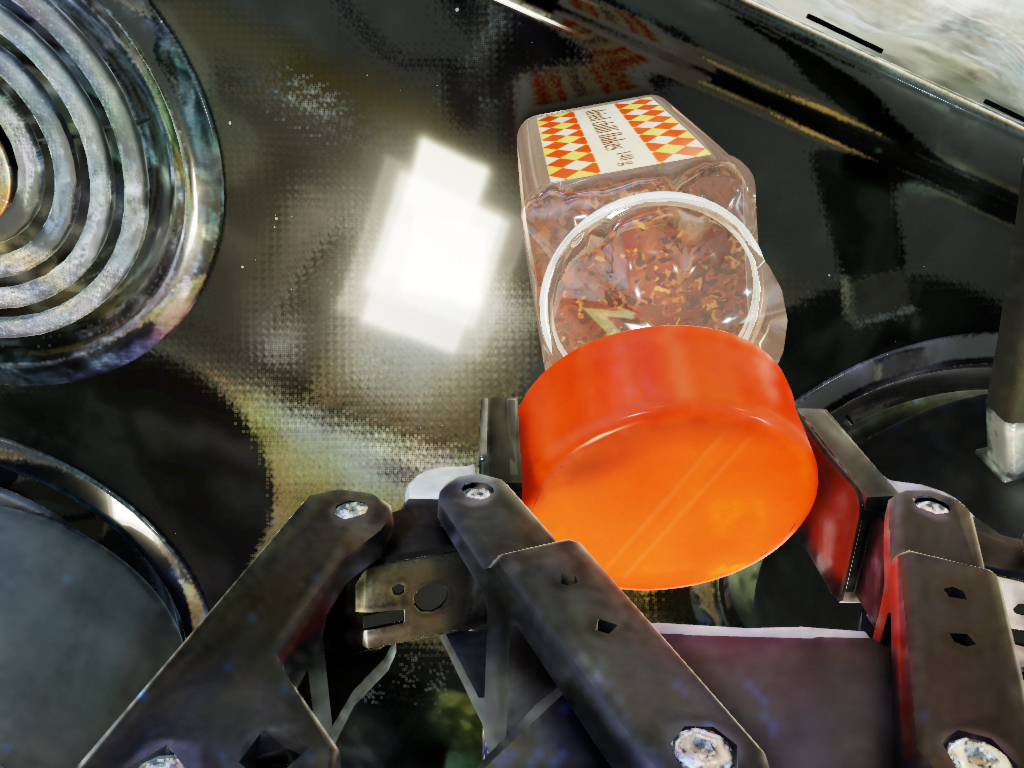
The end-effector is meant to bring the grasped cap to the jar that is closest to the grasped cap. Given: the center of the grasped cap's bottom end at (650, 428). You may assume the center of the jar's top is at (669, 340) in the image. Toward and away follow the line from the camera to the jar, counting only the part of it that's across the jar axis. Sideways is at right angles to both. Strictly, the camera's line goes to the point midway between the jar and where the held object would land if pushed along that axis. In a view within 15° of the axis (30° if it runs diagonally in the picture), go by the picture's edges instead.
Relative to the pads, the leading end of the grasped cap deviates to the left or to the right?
Left
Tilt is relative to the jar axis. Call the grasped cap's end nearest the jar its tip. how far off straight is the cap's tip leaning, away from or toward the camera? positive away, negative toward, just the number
-16°
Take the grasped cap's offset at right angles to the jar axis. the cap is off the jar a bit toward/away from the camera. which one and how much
away, 9.4 mm
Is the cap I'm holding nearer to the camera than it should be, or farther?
It's farther than it should be.
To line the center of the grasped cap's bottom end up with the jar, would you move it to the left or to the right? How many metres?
Right, 0.0100 m
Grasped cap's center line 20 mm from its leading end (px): (667, 506)
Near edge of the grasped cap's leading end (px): (607, 331)
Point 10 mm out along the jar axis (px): (678, 361)
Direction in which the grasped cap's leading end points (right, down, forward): [-0.03, -0.69, 0.73]
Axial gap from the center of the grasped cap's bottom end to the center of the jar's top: 0.0159 m
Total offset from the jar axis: 0.0137 m
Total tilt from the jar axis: 16 degrees
